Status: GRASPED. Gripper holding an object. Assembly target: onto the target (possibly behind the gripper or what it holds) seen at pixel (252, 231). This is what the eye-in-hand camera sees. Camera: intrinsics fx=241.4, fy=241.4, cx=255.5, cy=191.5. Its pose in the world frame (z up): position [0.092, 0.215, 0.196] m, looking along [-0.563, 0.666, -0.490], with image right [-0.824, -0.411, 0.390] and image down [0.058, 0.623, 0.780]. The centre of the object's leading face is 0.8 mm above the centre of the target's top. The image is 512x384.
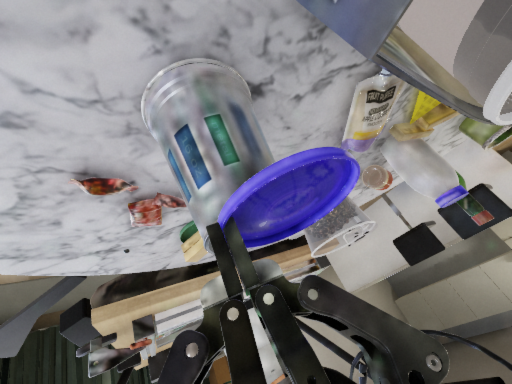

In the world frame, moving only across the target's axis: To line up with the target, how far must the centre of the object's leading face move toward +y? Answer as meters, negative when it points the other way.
0.0333
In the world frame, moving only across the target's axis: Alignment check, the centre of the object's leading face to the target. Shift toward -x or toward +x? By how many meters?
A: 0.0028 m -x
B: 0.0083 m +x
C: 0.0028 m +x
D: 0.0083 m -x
B
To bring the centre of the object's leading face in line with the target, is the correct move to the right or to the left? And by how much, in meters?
Left, 0.0279 m
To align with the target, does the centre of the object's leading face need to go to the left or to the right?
Left
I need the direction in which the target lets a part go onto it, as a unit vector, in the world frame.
[0.00, 0.00, -1.00]
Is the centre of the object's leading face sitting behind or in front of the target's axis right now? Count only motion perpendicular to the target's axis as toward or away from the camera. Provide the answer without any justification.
In front
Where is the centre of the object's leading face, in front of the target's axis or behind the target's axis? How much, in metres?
In front, 0.0200 m
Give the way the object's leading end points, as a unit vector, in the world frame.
[0.00, 0.01, -1.00]
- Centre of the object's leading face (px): [287, 201]
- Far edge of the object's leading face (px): [293, 225]
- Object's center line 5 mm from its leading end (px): [291, 208]
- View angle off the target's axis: 69 degrees
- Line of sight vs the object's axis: 66 degrees
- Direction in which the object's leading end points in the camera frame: [-0.39, -0.78, 0.49]
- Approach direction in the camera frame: [-0.39, -0.78, 0.49]
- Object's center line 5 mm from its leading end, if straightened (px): [291, 208]
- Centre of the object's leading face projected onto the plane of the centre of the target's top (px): [286, 200]
